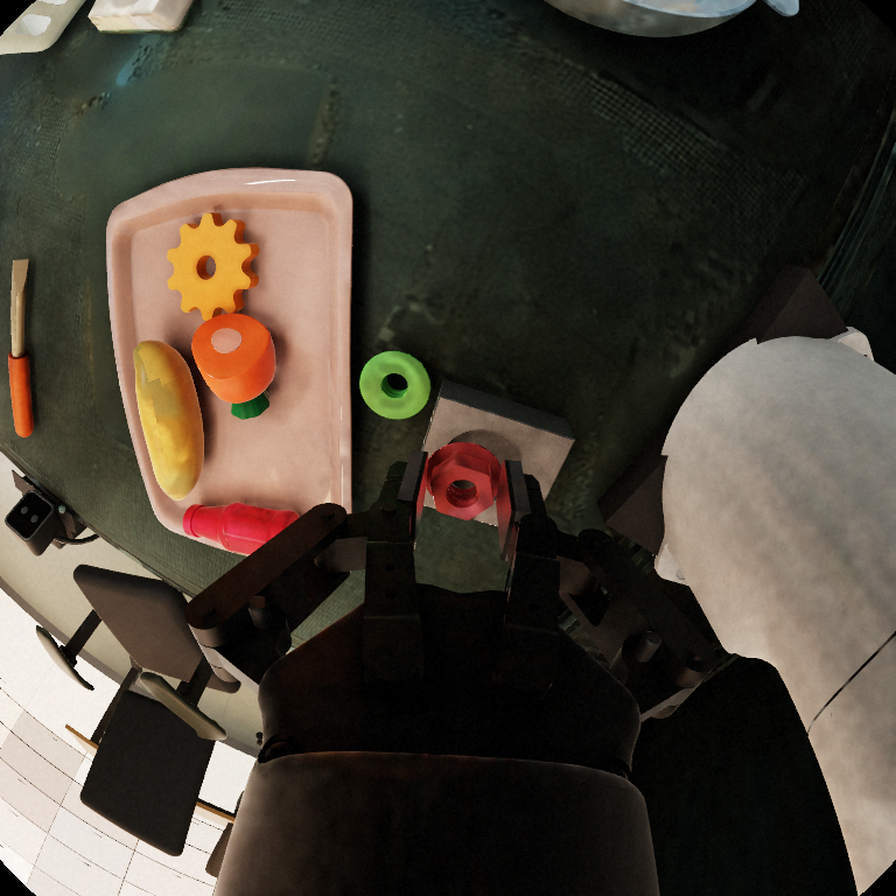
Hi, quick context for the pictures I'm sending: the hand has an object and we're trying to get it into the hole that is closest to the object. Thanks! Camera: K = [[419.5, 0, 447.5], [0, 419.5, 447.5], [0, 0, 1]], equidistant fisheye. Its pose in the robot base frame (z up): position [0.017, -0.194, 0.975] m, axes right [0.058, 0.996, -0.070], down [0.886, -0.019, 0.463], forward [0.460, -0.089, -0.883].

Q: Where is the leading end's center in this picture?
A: (463, 476)
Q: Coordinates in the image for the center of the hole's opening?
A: (481, 467)
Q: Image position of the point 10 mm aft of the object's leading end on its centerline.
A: (462, 489)
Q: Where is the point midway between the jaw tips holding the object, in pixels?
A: (463, 483)
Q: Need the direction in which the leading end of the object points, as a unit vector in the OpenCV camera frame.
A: [0.05, -0.45, 0.89]
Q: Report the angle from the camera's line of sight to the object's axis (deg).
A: 31°
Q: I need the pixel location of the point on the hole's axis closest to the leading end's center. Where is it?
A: (481, 488)
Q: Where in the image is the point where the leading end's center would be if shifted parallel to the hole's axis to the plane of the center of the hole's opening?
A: (464, 456)
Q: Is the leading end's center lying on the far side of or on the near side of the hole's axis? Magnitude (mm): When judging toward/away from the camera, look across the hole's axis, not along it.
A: Near side, 5.6 mm
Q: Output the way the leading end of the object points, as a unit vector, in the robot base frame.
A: [0.01, -0.02, -1.00]
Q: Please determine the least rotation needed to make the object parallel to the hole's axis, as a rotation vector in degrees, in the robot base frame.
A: [1, 1, 0]
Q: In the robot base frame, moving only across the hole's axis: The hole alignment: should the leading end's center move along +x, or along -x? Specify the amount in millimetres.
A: +x, 6.0 mm
